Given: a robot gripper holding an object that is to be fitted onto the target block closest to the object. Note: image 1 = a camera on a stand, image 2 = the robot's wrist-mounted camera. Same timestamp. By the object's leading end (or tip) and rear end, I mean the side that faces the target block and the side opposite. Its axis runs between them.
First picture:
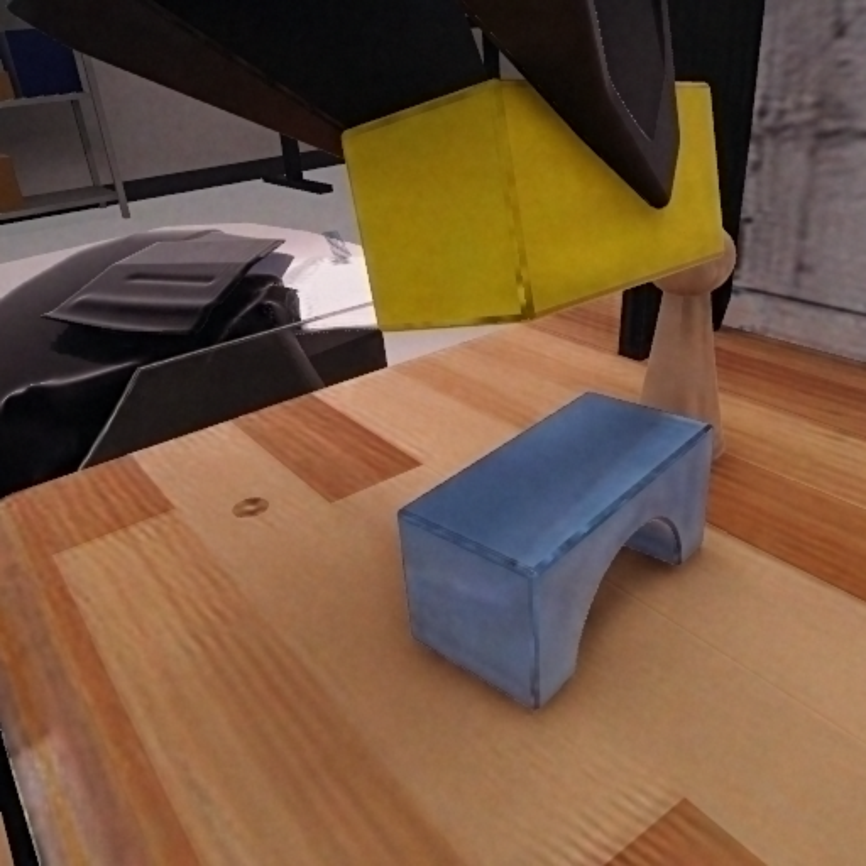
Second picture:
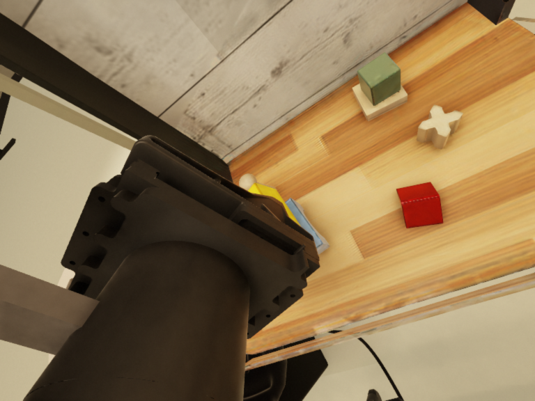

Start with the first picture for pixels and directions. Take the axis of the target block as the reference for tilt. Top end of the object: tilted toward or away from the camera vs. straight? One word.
away
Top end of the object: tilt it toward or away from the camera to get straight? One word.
toward
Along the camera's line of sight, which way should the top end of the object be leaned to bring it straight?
Toward the camera
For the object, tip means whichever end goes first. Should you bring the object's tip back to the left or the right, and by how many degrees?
The left, 8°
